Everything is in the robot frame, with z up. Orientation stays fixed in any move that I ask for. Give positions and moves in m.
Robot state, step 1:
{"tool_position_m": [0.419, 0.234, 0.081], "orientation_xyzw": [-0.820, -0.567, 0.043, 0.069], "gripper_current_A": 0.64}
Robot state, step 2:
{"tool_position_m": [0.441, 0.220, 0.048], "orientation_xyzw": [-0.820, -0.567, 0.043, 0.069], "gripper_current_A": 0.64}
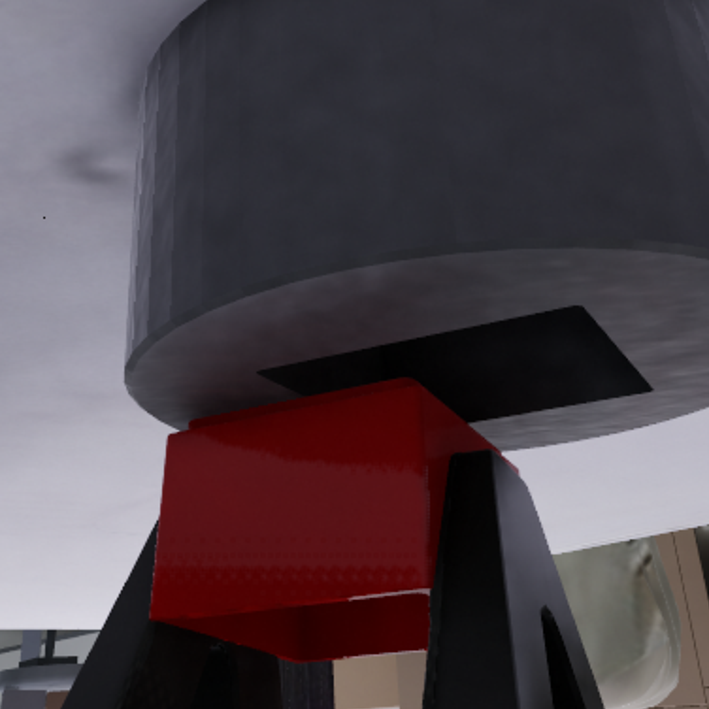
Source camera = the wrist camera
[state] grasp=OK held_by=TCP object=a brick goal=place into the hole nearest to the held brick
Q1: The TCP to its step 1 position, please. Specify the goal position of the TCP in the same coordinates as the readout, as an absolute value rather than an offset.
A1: [0.419, 0.234, 0.081]
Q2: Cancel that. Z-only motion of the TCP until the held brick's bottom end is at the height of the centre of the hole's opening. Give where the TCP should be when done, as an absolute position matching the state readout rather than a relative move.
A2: [0.441, 0.220, 0.046]
